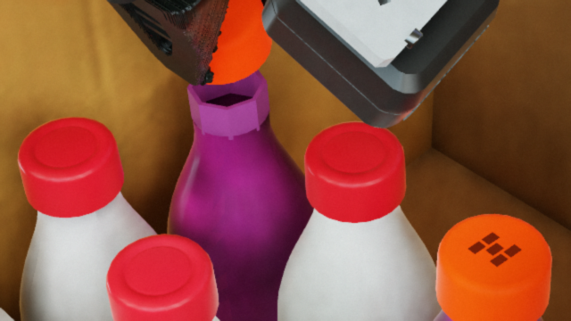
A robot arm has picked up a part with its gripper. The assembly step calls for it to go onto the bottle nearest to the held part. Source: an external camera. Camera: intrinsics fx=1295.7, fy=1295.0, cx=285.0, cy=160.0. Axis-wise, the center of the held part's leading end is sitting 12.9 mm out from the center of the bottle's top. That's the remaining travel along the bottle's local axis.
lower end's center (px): (223, 46)
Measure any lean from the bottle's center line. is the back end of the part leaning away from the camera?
no
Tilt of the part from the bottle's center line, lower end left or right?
right
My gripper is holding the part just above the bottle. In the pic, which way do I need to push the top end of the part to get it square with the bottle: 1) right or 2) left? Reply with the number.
1
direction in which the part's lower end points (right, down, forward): [0.15, 0.58, 0.80]
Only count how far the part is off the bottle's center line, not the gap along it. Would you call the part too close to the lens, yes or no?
No
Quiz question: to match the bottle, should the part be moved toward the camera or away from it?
Toward it
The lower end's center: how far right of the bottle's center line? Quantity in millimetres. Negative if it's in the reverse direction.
0.4
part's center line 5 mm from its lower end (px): (220, 35)
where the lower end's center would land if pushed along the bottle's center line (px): (227, 79)
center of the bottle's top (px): (227, 84)
